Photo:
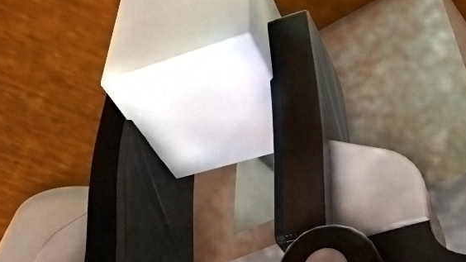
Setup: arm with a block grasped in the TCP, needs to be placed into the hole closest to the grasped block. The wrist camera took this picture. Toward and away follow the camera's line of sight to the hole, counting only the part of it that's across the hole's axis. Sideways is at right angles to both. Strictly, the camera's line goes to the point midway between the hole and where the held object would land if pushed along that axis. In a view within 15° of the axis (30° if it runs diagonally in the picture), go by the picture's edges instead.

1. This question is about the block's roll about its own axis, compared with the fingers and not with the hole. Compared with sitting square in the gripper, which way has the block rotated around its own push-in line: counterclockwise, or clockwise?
It has rotated counterclockwise, by 2 degrees.
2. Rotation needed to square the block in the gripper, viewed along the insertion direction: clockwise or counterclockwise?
Clockwise
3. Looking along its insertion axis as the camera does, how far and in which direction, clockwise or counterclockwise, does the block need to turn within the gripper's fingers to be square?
It needs to turn 2° clockwise in the fingers.
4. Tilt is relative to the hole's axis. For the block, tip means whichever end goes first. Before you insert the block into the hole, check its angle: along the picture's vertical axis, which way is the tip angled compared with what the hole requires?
Down
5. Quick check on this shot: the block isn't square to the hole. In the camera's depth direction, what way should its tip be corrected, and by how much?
Toward the camera, 9°
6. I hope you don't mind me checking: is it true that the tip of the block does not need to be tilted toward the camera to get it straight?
No
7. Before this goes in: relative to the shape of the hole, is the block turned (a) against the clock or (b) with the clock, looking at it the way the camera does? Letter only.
a
